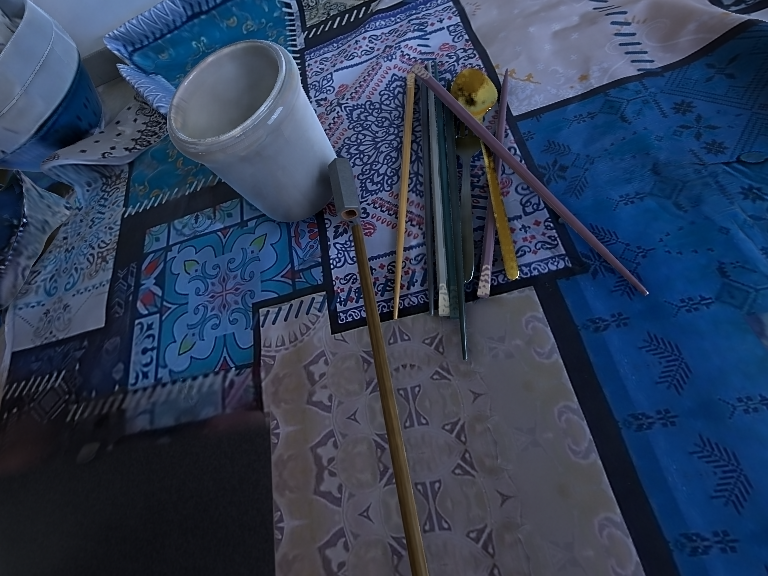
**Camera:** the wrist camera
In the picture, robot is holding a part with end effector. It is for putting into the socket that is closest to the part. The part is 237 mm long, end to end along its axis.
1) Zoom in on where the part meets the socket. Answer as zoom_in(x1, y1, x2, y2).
zoom_in(300, 180, 400, 280)
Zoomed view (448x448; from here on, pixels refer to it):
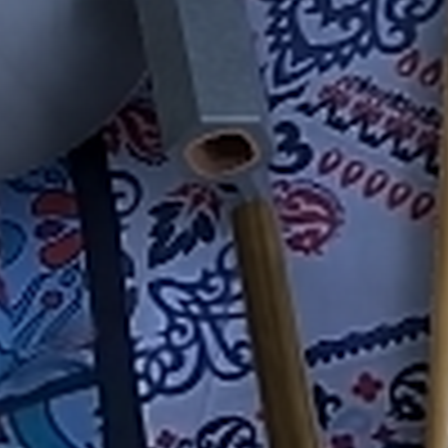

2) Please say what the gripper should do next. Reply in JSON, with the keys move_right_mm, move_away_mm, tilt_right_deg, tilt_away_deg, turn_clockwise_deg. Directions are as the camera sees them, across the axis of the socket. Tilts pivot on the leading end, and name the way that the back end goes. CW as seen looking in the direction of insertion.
{"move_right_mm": -2.8, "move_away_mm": 3.5, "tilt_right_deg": 1, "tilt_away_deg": 11, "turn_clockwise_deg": 0}
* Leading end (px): [252, 213]
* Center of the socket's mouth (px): [222, 153]
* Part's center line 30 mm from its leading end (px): [280, 365]
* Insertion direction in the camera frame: [-0.21, -0.92, 0.35]
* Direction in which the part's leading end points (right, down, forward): [-0.18, -0.84, 0.52]
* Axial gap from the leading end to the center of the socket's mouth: 14.3 mm
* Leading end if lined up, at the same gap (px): [237, 228]
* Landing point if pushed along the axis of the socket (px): [236, 137]
